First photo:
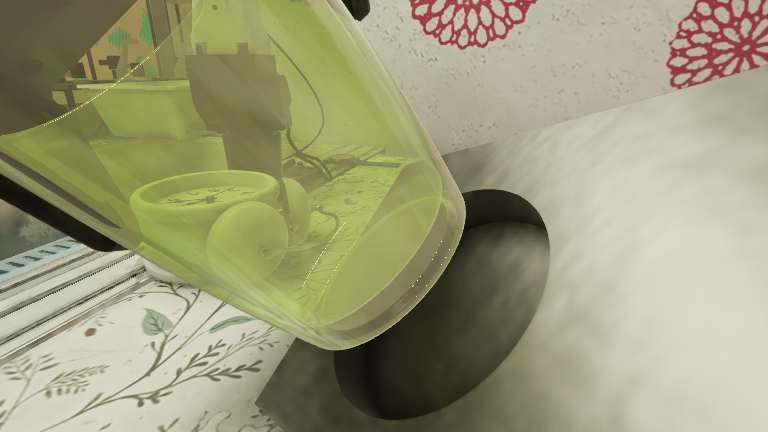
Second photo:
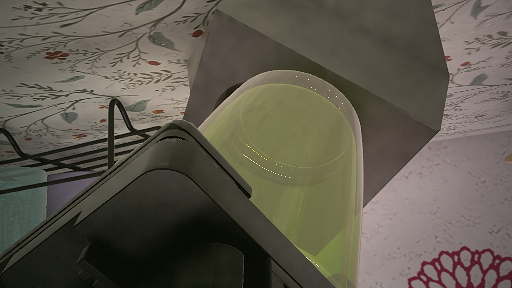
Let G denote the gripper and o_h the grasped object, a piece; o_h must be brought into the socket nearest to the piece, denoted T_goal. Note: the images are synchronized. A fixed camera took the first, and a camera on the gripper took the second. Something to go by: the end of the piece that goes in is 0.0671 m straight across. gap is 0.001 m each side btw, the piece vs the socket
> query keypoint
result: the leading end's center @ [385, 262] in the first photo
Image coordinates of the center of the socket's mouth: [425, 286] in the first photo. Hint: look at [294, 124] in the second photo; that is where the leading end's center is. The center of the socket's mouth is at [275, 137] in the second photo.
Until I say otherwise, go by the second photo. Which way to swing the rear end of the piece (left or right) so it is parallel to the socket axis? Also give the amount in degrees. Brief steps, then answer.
Leading end at [294, 124]
50 mm back along its center line: [262, 203]
If it were straight, that would be at [254, 204]
The difference has a component of 6.6 px right
At about 2.55 px/mm, that's 6.6 / 2.55 = 2.6 mm
Its rear end leans asin(2.6 / 50) = 3° that way, so its leading end points left
Final answer: 3° left
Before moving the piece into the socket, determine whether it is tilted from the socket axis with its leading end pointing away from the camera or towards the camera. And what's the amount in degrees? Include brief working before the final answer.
If it were straight, the piece would be seen about 45° from end-on
It's seen about 41° from end-on
Its rear end leans 45 - 41 = 4° towards the camera, so its leading end points away from the camera
Final answer: 4° away
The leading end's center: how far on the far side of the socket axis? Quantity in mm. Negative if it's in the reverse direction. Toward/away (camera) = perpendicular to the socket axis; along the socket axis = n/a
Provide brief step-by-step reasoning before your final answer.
The second photo: leading end at [294, 124], socket at [275, 137]
The first photo: leading end at [385, 262], socket at [425, 286]
Let g be the gap along the axis, d the offset away from the second photo's camera, and s the offset to the right in the second photo
s ≈ 5.3 mm
In the second photo it looks -9.5 mm out along the axis: 0.73 g + 0.68 d - 0.01 s = -9.5
In the first photo it looks 13.9 mm out along the axis: 0.81 g - 0.53 d + 0.25 s = 13.9
Solving: g = 3.8 mm, d = -18.0 mm
Final answer: -18.0
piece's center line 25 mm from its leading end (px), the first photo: [326, 207]
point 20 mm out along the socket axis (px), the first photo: [376, 241]
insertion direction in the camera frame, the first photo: [0.66, 0.63, 0.42]
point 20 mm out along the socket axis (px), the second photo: [260, 165]
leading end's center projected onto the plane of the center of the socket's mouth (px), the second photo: [297, 119]
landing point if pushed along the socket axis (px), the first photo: [393, 269]
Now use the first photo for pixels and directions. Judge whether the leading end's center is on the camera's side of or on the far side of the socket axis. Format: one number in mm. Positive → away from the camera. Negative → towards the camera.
18.5
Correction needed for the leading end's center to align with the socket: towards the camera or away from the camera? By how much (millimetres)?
18.5 mm towards
